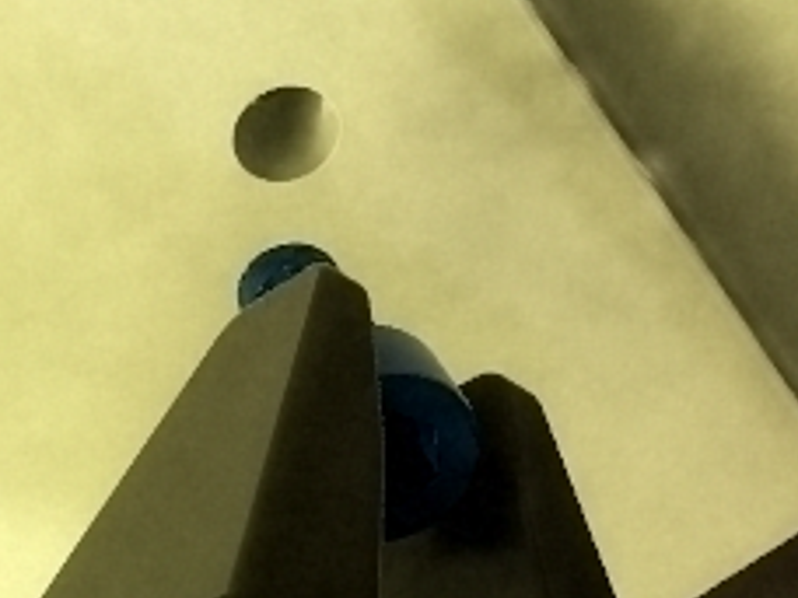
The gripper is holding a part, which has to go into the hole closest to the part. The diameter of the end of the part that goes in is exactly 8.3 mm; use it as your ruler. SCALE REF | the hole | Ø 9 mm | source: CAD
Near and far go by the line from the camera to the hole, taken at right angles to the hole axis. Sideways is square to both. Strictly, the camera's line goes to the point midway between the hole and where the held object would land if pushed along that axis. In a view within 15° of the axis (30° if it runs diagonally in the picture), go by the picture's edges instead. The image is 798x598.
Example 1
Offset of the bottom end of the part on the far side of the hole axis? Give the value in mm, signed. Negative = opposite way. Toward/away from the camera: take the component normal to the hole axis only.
1.8
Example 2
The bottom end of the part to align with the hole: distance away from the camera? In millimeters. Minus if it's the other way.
-1.8
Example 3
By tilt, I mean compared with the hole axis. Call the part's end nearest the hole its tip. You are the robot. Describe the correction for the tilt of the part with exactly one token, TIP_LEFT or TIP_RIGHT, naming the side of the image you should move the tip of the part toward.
TIP_RIGHT
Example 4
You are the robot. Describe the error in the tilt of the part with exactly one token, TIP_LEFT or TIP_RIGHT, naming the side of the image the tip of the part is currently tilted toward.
TIP_LEFT
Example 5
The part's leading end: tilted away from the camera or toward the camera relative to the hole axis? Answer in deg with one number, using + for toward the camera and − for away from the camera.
-7.9
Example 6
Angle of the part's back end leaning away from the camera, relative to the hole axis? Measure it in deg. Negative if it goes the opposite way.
-7.9
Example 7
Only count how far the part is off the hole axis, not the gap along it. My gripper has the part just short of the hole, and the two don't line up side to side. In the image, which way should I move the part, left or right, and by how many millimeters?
Right, 4.9 mm
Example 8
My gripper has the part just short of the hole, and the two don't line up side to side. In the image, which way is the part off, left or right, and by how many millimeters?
Left, 4.9 mm
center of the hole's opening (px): x=286, y=135
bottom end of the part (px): x=288, y=288
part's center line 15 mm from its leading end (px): x=337, y=373
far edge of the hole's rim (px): x=304, y=176
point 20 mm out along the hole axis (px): x=345, y=261
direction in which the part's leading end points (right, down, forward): [-0.22, -0.41, 0.88]
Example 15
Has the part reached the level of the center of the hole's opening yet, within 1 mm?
no
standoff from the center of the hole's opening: 17.7 mm
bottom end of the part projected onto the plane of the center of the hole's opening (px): x=241, y=175
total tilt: 8.8°
